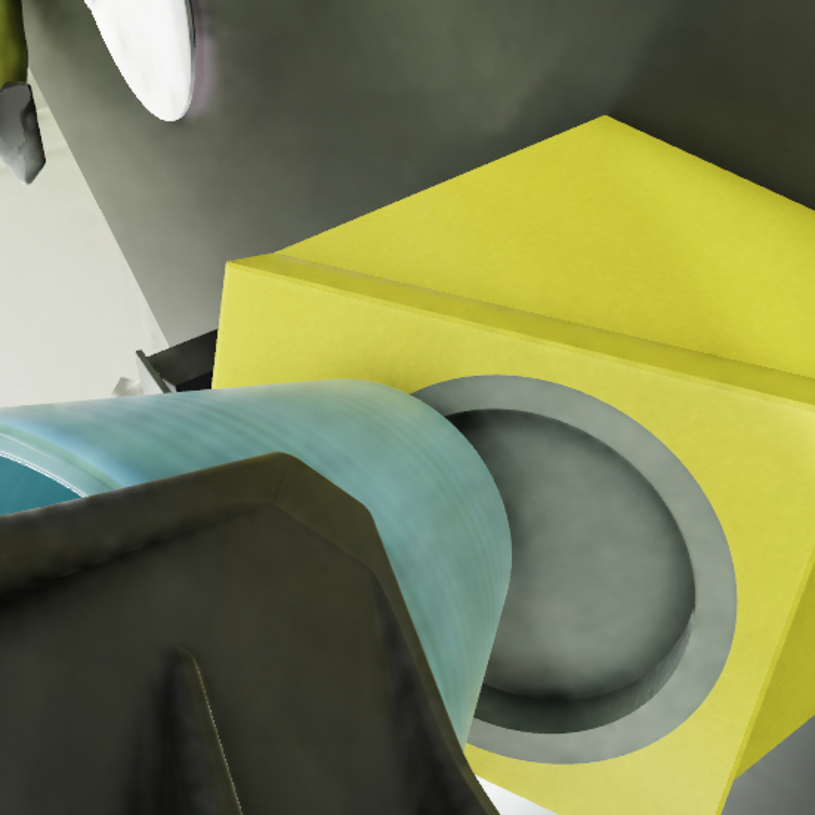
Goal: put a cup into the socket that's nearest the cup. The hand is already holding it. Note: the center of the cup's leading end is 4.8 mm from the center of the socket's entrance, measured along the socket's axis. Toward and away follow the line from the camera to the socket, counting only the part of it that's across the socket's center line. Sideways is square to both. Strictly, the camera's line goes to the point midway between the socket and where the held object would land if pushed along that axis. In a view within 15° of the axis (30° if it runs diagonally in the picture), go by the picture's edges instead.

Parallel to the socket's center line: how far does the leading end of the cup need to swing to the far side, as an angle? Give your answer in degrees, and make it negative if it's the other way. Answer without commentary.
-1
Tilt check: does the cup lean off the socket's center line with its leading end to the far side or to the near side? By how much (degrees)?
1° to the far side
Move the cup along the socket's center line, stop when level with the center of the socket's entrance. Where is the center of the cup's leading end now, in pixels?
(370, 519)
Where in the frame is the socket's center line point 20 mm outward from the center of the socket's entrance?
(473, 631)
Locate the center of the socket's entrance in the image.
(506, 575)
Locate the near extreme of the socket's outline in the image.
(617, 451)
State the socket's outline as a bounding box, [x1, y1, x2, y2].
[349, 409, 695, 733]
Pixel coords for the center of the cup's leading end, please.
(359, 529)
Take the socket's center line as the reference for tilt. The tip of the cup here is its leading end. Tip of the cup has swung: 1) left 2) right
2
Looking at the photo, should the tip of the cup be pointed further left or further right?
It should be pointed further left.
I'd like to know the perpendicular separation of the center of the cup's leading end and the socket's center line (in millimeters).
25.7
